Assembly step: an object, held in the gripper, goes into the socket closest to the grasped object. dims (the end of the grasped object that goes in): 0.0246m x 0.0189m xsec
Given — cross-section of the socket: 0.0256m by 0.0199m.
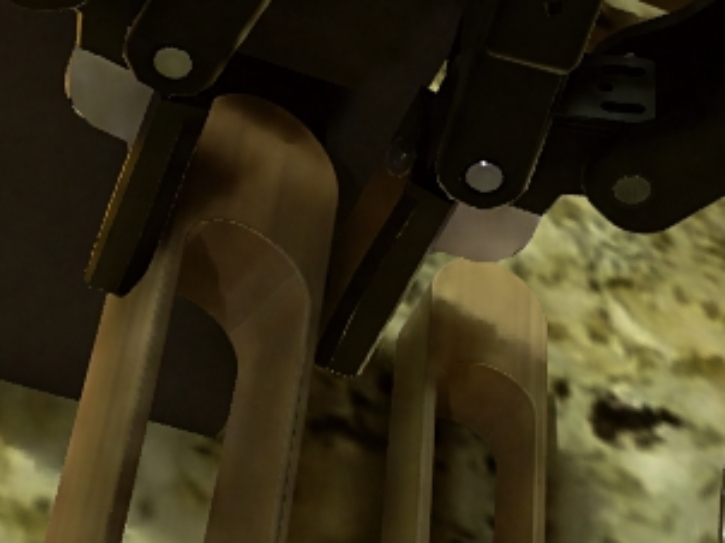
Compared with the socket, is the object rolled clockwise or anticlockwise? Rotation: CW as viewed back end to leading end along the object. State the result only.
clockwise

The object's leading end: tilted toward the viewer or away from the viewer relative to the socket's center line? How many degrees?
away, 1.6 degrees

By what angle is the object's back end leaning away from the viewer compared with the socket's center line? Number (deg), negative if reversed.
-1.6

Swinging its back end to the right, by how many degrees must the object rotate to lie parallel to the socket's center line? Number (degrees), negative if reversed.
4.1

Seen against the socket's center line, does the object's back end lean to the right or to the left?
left

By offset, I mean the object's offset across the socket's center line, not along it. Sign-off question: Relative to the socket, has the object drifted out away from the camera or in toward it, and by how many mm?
Out away from the camera, 2 mm

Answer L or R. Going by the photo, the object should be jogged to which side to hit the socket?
R

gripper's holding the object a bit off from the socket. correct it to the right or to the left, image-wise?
to the right

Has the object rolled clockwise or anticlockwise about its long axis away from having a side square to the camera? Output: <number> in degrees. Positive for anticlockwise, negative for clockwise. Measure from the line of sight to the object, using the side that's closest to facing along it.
-24.7

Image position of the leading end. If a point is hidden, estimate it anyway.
[247, 139]

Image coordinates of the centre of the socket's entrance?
[268, 113]

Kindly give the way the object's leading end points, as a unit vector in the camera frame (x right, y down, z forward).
[0.10, -0.62, 0.78]

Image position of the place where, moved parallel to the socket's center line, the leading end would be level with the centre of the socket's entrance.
[249, 119]

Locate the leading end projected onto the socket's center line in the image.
[266, 133]

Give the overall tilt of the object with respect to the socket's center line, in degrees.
4.4 degrees
